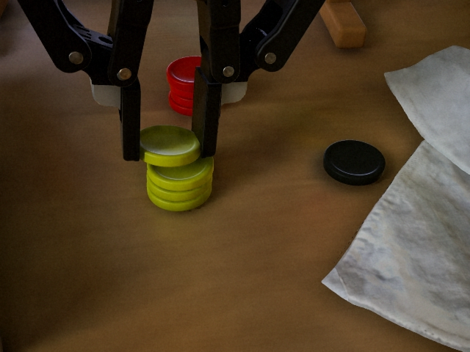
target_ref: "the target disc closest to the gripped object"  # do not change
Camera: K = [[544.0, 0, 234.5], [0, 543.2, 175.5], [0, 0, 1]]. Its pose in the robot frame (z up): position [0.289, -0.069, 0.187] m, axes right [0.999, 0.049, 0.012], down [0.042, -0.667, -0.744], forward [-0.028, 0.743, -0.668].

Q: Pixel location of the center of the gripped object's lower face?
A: (167, 150)
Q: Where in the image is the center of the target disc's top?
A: (180, 160)
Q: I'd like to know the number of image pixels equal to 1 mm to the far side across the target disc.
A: 1.4
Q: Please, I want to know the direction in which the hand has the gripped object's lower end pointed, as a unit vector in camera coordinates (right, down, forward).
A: [-0.11, 0.84, 0.53]
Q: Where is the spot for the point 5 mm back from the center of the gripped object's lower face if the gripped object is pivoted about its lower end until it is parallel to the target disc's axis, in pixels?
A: (166, 142)
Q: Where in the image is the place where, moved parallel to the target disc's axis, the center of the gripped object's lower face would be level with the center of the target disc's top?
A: (168, 159)
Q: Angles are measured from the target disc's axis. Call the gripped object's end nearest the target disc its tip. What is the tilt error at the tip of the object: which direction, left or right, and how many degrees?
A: Left, 7°
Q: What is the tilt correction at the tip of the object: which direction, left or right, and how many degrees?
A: Right, 7°
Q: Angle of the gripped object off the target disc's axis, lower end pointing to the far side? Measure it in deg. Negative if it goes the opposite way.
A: -9
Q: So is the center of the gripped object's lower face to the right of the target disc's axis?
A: No
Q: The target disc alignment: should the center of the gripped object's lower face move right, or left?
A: Right
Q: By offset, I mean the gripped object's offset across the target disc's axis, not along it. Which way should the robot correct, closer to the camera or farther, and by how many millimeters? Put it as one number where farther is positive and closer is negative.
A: -1 mm
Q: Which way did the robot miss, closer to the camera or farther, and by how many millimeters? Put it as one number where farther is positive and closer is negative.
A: +1 mm
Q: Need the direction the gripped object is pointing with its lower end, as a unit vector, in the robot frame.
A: [-0.09, -0.17, -0.98]
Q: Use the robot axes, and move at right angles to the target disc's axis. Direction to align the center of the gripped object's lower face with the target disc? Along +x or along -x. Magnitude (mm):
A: 6 mm +x
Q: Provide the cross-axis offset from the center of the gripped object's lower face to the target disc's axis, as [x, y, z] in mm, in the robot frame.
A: [5.9, -0.2, 0.0]
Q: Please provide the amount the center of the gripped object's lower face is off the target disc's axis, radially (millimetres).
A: 6
